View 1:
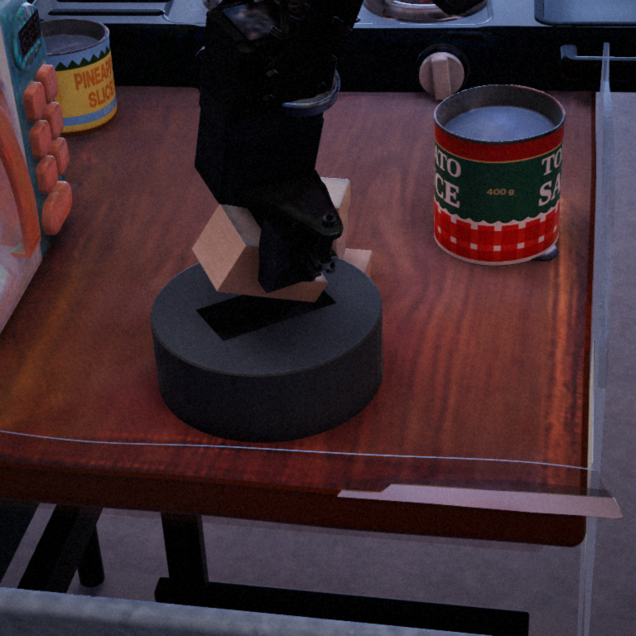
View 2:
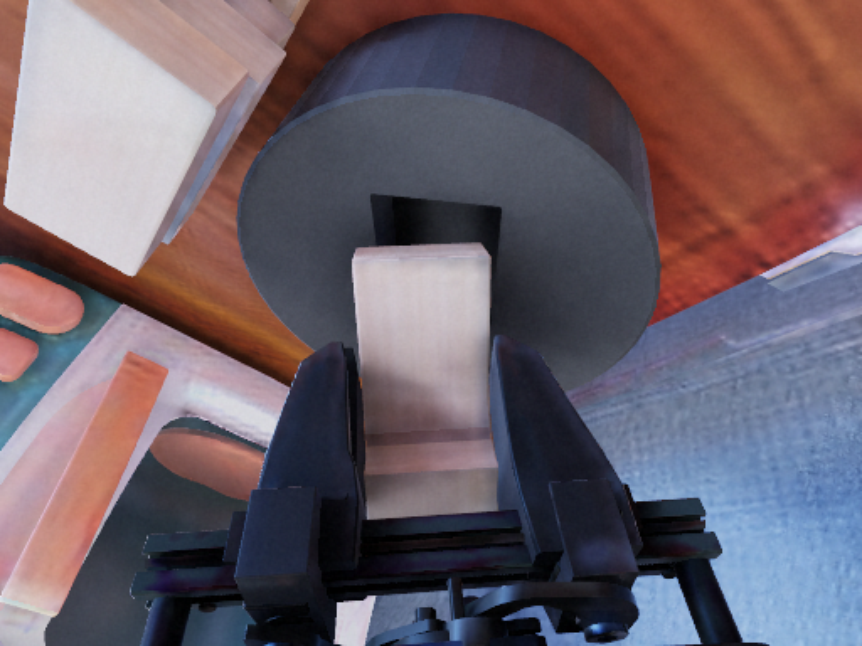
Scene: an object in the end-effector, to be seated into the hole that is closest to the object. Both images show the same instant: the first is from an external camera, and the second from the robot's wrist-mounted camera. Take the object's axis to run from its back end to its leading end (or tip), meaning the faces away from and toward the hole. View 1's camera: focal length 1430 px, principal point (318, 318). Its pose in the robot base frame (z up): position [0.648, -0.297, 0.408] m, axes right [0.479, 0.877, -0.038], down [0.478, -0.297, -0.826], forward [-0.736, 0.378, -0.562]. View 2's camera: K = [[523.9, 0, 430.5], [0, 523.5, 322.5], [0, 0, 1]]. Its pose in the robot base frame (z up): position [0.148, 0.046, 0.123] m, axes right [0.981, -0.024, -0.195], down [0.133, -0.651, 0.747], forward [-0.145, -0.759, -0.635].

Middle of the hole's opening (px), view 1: (266, 306)
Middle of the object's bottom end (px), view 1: (254, 276)
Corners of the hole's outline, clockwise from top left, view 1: (195, 310), (306, 273), (336, 302), (222, 341)
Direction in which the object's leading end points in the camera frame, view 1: [-0.50, 0.72, 0.48]
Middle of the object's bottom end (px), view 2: (423, 359)
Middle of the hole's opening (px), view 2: (436, 293)
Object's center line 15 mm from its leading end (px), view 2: (426, 387)
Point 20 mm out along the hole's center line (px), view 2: (421, 351)
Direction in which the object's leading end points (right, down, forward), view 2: [-0.07, -0.36, 0.93]
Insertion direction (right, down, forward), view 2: [0.19, -0.75, 0.64]
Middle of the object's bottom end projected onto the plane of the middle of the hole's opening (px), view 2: (436, 306)
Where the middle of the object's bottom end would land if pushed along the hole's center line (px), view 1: (256, 309)
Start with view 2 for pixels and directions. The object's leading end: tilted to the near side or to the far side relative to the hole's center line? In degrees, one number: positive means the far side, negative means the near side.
31.1
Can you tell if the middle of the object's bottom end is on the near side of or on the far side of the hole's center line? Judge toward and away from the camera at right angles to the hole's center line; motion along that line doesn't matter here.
Far side
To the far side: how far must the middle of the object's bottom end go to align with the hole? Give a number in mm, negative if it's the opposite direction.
-5.2
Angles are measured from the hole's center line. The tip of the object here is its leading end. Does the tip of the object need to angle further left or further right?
Further right
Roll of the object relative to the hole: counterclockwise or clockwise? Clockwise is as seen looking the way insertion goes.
Counterclockwise
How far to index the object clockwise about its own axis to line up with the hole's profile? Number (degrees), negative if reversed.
2.1
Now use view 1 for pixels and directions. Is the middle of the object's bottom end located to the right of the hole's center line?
No
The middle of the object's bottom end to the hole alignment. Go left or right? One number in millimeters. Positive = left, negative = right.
-4.8
